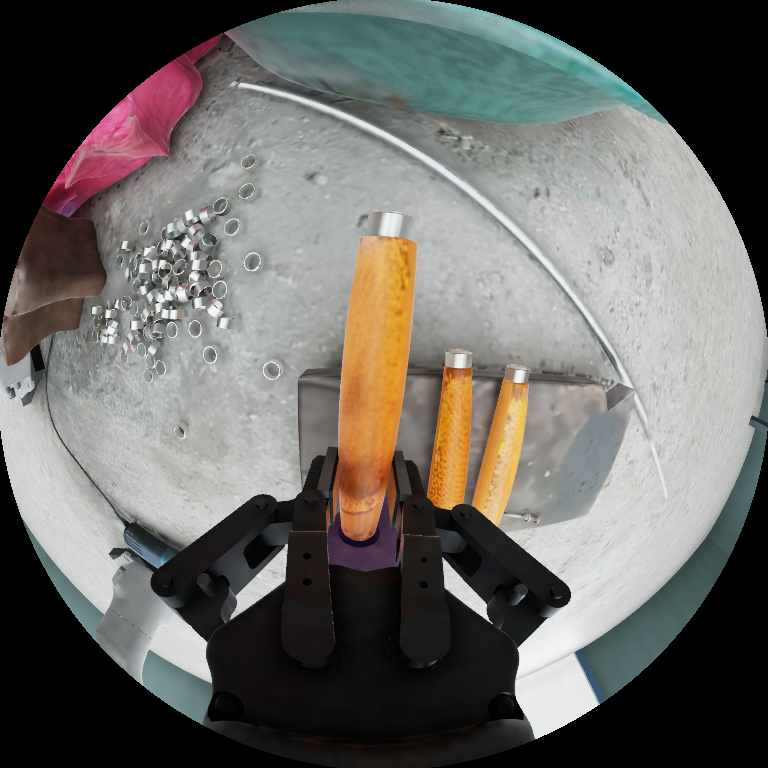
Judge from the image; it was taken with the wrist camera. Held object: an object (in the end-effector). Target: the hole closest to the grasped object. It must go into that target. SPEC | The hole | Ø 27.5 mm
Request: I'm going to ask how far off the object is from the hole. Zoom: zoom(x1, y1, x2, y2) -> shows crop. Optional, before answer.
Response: zoom(270, 400, 450, 580)
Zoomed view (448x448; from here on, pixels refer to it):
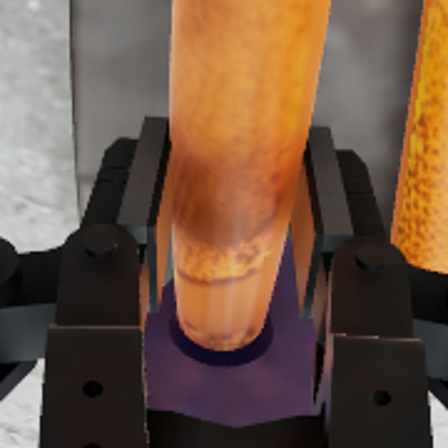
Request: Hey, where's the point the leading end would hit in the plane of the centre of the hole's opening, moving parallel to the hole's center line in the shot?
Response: (220, 322)
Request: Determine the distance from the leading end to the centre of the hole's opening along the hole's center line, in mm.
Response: 1.7 mm
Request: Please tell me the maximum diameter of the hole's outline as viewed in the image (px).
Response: 105 px
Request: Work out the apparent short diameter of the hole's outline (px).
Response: 73 px
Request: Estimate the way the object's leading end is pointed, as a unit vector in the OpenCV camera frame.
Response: [-0.11, 0.91, 0.41]
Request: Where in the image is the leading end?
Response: (220, 318)
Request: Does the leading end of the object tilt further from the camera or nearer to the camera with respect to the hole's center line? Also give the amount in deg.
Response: Further, 8.6°
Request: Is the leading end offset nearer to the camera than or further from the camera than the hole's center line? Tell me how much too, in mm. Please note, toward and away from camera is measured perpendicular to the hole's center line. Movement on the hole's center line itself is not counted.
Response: Further, 2.0 mm
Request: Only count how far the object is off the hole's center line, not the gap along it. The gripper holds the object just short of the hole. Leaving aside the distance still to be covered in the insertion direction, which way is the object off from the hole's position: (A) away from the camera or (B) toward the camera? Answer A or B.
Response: A
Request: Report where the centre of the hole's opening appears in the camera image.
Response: (221, 328)
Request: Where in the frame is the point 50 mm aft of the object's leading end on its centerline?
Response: (232, 188)
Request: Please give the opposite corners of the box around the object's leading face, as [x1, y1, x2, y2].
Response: [177, 285, 263, 353]
